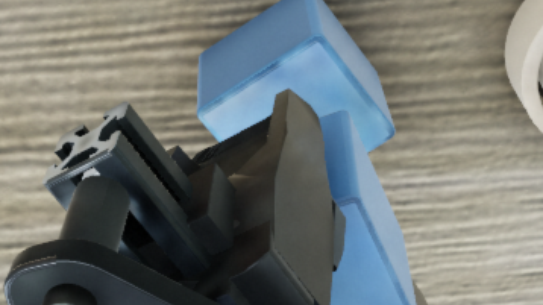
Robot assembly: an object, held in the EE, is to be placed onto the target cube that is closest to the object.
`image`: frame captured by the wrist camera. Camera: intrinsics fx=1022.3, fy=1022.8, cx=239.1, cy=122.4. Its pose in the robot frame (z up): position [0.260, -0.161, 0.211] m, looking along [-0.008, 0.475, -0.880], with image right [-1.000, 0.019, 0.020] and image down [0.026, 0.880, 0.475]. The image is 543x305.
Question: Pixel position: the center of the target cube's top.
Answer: [297, 125]

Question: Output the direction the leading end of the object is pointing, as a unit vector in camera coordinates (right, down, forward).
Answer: [0.02, -0.51, 0.86]

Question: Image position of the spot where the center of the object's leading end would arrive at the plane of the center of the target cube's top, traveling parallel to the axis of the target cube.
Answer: [288, 126]

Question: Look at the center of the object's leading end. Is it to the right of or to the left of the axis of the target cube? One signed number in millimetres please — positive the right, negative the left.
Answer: -2

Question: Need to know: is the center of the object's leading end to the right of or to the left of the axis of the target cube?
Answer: Left

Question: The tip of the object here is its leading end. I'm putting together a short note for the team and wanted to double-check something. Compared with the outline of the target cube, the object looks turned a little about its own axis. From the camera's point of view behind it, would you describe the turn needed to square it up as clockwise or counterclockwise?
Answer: Counterclockwise

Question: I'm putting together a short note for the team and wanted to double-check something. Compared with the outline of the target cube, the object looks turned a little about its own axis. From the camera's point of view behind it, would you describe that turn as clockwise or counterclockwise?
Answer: Clockwise

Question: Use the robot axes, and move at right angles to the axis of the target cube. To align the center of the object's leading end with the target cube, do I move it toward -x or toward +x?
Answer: -x

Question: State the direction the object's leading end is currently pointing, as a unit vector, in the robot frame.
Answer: [-0.04, -0.03, -1.00]

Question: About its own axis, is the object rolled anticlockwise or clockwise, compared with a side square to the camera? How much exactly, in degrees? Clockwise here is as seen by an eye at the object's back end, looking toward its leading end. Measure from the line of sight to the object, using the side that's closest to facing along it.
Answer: Anticlockwise, 19°

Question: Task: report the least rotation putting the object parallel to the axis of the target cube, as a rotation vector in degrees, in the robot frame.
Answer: [2, -3, 0]
